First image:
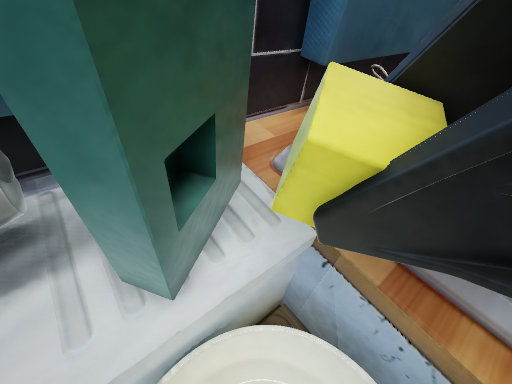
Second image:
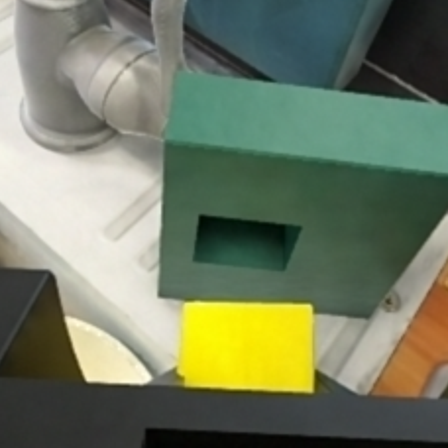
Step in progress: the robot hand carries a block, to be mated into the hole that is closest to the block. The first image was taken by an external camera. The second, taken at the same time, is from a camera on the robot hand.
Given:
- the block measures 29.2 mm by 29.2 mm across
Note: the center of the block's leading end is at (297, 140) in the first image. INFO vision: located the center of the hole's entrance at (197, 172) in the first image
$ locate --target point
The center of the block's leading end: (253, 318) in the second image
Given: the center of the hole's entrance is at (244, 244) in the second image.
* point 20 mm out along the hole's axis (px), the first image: (253, 188)
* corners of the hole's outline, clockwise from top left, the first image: (163, 159), (215, 112), (216, 179), (178, 232)
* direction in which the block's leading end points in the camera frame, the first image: [-0.93, -0.36, 0.02]
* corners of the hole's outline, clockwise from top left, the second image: (199, 214), (302, 226), (284, 271), (192, 261)
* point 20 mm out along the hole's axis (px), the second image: (240, 310)
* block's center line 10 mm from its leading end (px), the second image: (251, 362)
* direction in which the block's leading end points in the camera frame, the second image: [0.04, -0.82, 0.57]
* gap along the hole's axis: 29.7 mm
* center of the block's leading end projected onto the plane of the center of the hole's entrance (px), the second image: (258, 212)
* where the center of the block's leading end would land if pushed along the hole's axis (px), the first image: (194, 114)
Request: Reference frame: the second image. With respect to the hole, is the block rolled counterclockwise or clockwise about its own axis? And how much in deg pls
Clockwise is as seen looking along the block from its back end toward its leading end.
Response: 13° counterclockwise
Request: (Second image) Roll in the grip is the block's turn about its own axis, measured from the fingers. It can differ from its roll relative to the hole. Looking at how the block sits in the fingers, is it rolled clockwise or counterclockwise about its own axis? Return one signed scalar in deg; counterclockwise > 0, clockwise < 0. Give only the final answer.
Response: 7
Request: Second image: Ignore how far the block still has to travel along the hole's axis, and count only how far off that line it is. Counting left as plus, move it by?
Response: 3.6 mm
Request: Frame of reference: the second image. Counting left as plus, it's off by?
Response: -3.6 mm
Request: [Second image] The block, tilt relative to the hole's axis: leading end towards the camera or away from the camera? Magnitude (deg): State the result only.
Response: 9° towards
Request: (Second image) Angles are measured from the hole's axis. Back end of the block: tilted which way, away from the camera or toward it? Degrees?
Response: Away from the camera, 9°
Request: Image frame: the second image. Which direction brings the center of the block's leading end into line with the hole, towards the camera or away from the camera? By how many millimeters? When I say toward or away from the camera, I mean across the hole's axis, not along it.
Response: 19.5 mm away
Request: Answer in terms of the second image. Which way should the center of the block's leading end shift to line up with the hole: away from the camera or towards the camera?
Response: away
